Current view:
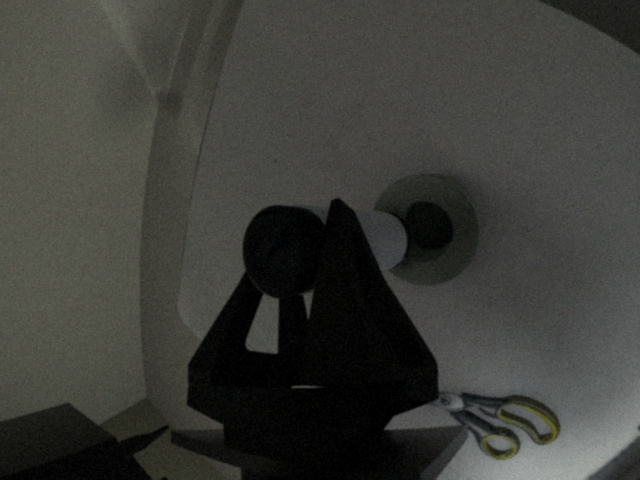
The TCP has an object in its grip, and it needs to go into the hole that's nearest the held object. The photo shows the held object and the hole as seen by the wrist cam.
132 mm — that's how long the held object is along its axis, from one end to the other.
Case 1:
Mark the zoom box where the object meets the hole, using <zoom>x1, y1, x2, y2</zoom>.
<zoom>200, 140, 530, 470</zoom>
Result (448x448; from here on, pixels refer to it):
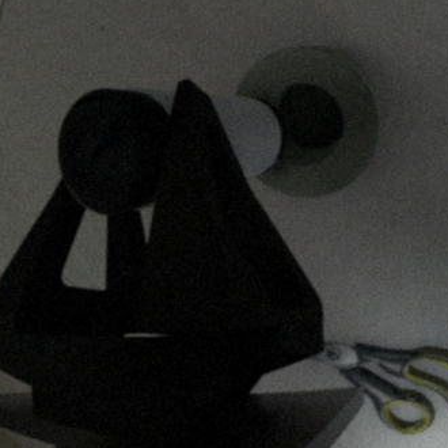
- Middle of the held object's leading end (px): (249, 137)
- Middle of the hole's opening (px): (301, 125)
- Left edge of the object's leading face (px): (214, 132)
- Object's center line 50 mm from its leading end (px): (211, 142)
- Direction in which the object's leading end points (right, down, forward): [0.53, -0.04, 0.85]
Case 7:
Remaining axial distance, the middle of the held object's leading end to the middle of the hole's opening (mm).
Hard to tell from this far: about 0 to 23 mm. A closer look would help.
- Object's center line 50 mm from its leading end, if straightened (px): (213, 161)
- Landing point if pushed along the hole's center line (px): (252, 135)
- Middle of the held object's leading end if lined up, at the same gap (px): (300, 126)
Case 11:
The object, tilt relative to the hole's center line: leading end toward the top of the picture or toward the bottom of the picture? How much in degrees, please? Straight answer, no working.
Down, 10 degrees
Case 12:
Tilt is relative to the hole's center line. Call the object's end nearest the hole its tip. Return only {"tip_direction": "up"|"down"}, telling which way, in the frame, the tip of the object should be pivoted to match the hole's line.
{"tip_direction": "up"}
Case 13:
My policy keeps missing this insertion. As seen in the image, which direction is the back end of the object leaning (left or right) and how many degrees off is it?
Left, 2 degrees
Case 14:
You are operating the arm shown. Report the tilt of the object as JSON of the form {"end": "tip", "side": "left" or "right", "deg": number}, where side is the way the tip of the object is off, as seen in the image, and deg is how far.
{"end": "tip", "side": "right", "deg": 2}
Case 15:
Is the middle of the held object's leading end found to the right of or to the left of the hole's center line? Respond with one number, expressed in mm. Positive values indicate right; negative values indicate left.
-27.6
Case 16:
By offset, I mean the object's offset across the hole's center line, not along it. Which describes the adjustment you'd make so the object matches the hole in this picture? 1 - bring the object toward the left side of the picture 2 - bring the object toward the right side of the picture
2
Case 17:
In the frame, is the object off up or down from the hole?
down
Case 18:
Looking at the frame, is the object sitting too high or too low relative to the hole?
Too low
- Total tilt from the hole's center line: 10 degrees
